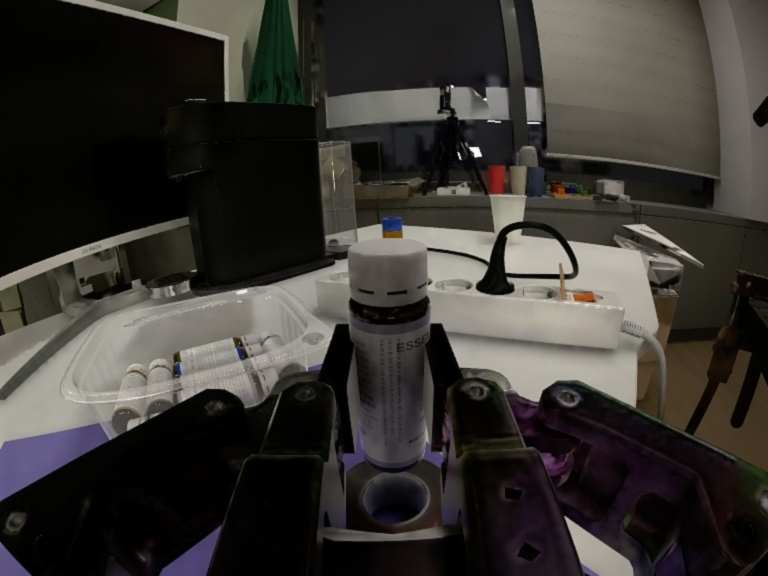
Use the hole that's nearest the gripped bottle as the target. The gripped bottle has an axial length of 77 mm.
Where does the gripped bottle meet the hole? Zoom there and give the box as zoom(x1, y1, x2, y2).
zoom(140, 140, 560, 560)
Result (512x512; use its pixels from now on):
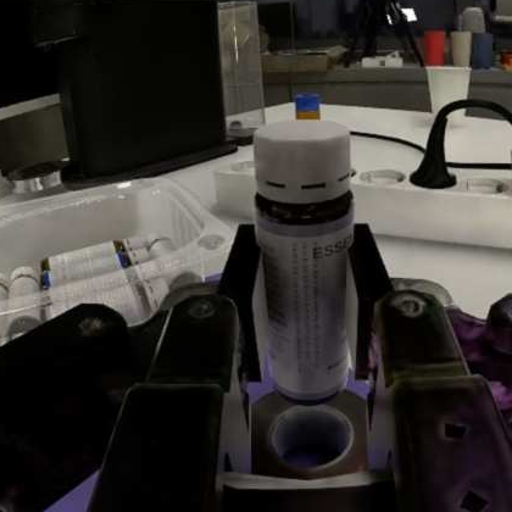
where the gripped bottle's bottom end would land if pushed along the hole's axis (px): (311, 430)
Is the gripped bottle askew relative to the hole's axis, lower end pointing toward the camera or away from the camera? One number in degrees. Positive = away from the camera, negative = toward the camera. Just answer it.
1
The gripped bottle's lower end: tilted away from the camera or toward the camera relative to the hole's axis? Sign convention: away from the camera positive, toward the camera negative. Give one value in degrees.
1
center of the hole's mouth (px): (311, 435)
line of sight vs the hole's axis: 36 degrees
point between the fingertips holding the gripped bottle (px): (305, 258)
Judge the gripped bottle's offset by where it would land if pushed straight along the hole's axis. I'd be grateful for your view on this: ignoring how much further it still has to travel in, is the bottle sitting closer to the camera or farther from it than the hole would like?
farther
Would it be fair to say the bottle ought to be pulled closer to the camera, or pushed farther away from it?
pulled
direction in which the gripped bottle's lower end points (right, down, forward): [0.03, 0.94, 0.34]
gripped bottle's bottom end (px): (308, 379)
